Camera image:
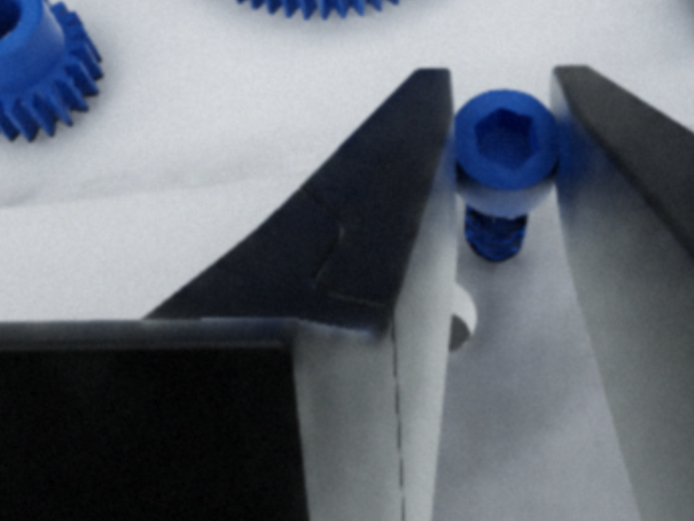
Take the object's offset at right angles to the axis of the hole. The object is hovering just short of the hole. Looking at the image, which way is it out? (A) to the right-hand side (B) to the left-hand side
A
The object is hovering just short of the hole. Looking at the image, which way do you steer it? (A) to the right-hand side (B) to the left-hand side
B
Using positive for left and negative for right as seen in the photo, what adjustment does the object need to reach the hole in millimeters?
+6.4 mm
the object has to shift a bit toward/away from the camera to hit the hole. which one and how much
toward, 10.8 mm
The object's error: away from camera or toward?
Away from the camera.
